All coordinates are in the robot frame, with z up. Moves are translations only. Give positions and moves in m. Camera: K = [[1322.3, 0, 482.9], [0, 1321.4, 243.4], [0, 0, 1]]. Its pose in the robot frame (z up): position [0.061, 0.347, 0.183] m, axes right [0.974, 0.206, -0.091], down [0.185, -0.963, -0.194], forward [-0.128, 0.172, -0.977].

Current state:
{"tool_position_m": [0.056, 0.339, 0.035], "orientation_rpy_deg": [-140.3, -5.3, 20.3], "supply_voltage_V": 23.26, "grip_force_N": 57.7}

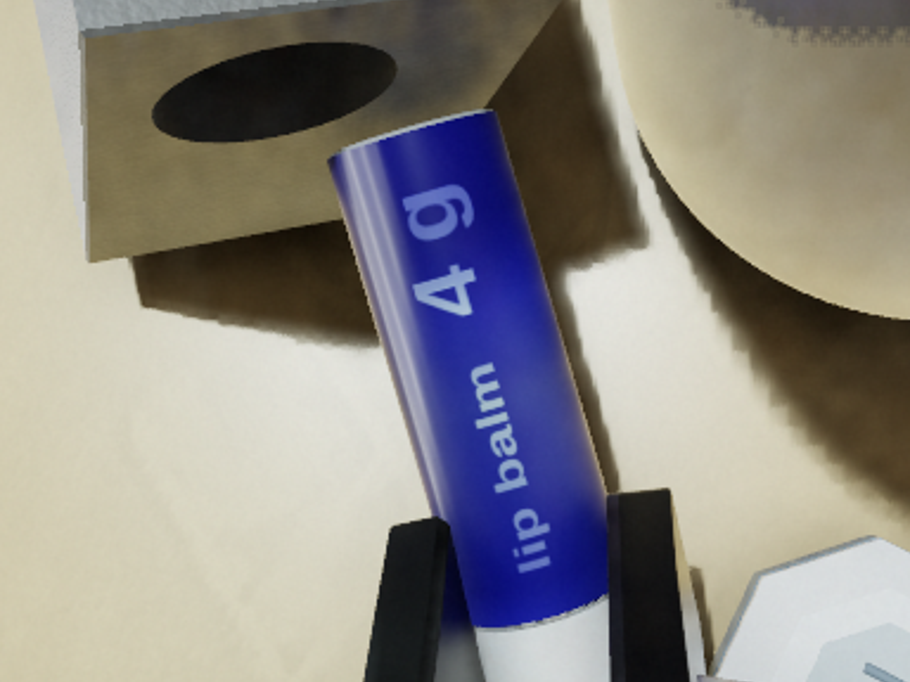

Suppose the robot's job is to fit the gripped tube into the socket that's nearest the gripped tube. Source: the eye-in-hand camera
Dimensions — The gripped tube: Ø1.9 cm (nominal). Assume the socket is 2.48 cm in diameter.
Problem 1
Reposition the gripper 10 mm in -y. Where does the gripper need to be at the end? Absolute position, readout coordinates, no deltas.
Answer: [0.056, 0.329, 0.035]

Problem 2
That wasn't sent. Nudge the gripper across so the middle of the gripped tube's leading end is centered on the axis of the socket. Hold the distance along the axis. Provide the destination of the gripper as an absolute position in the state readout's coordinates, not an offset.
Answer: [0.046, 0.334, 0.046]
